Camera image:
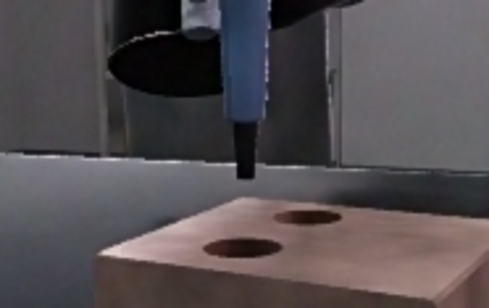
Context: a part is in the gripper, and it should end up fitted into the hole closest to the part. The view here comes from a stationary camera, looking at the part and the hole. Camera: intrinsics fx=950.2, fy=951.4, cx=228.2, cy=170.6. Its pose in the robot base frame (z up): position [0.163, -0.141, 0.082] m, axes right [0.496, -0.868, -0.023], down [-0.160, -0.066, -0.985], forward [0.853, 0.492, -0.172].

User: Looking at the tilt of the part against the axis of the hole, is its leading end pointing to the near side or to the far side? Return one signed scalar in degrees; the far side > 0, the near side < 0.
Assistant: -1
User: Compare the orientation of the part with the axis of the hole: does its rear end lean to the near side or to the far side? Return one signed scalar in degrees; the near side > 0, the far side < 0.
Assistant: -1
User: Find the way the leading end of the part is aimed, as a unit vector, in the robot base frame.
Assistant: [-0.02, 0.00, -1.00]
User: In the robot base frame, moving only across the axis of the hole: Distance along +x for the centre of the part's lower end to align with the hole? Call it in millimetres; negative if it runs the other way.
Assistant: +3
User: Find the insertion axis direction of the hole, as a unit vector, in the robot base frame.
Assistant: [0.00, 0.00, -1.00]
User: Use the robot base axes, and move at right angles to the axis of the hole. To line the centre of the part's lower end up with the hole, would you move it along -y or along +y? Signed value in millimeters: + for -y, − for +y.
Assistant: -3
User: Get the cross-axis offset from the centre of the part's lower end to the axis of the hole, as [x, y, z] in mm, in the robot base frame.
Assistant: [3.5, 2.7, 0.0]
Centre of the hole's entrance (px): x=242, y=247
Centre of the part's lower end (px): x=245, y=178
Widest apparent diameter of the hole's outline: 80 px
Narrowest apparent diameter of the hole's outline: 20 px
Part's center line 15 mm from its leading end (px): x=244, y=75
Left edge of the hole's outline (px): x=202, y=248
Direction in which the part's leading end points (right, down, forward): [0.01, 0.99, 0.15]
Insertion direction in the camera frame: [0.02, 0.98, 0.17]
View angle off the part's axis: 81°
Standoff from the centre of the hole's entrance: 11 mm
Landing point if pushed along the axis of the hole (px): x=247, y=255
